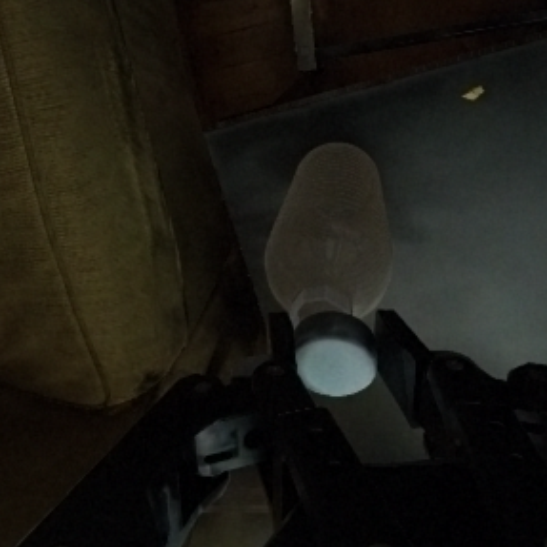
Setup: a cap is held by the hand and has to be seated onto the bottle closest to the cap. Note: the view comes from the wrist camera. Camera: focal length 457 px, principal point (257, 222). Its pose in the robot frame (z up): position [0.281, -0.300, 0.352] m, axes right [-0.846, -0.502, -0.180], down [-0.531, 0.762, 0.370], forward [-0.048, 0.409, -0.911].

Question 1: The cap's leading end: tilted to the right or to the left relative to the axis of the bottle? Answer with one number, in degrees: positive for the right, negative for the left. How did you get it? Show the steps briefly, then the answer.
Leading end at (333, 341)
10 mm back along its center line: (332, 362)
If it were straight, that would be at (332, 359)
The difference has a component of 0.3 px to the right
At about 2.92 px/mm, that's 0.3 / 2.92 = 0.1 mm
Its tail end leans asin(0.1 / 10) = 1° that way, so its leading end points to the left
Final answer: -1
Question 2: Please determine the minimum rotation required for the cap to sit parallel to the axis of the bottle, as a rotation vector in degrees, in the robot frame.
[7, 5, 0]
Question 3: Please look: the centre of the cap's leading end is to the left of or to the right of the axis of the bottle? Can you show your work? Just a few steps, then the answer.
Leading end at (333, 341), bottle at (320, 323)
Gap along the axis ≈ 11.6 mm
Pushed straight on, it lands at (334, 323)
Its miss has a component of 13.9 px to the right
Scale that way ≈ 2.59 px/mm
Offset = 13.9 / 2.59 = 5.4 mm
Final answer: Right
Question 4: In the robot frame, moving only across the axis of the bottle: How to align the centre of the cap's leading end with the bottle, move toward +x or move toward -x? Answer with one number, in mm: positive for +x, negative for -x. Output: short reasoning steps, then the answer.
Move to the right ≈ -5.4 mm, along [-0.86, -0.51, 0.00]
Move away from the viewer ≈ 0.6 mm, along [-0.51, 0.86, 0.00]
x: -5.4 × -0.86 + 0.6 × -0.51 = 4.3 mm
Final answer: +4.3
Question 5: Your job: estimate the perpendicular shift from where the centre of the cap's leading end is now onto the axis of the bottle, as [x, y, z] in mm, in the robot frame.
[4.3, 3.2, 0.0]
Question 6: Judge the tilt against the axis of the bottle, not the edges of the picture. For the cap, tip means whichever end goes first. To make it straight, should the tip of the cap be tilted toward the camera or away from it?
The tip should be tilted 9° away from the camera.
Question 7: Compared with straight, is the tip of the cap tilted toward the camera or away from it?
The tip is tilted 9° toward the camera.
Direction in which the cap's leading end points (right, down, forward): [0.17, -0.51, 0.85]
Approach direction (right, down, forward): [0.18, -0.37, 0.91]
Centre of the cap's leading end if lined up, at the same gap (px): (318, 341)
